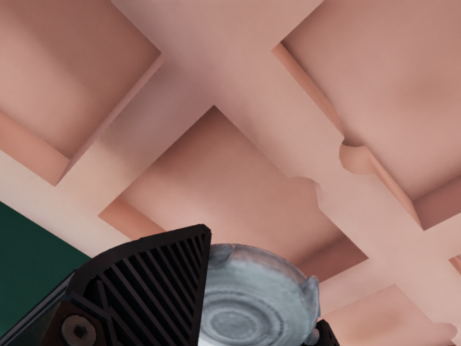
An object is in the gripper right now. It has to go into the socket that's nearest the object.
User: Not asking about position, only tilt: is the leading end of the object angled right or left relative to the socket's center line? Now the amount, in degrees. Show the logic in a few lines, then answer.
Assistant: Leading end at (238, 294)
10 mm back along its center line: (233, 324)
If it were straight, that would be at (237, 325)
The difference has a component of 4.0 px left
At about 3.86 px/mm, that's 4.0 / 3.86 = 1.0 mm
Its back end leans asin(1.0 / 10) = 6° that way, so its leading end points right
Answer: Right, 6 degrees
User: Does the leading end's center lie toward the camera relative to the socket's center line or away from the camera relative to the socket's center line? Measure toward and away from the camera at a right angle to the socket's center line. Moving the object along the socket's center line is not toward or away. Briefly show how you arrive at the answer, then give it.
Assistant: Leading end at (238, 294), socket at (235, 235)
Gap along the axis ≈ 37.4 mm
Pushed straight in, it lands at (242, 207)
Its miss has a component of 28.0 px toward the camera
Scale that way ≈ 2.14 px/mm
Offset = 28.0 / 2.14 = 13.1 mm
Answer: Toward
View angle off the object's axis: 51 degrees
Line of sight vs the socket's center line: 43 degrees
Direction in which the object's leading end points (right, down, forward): [0.16, -0.68, 0.72]
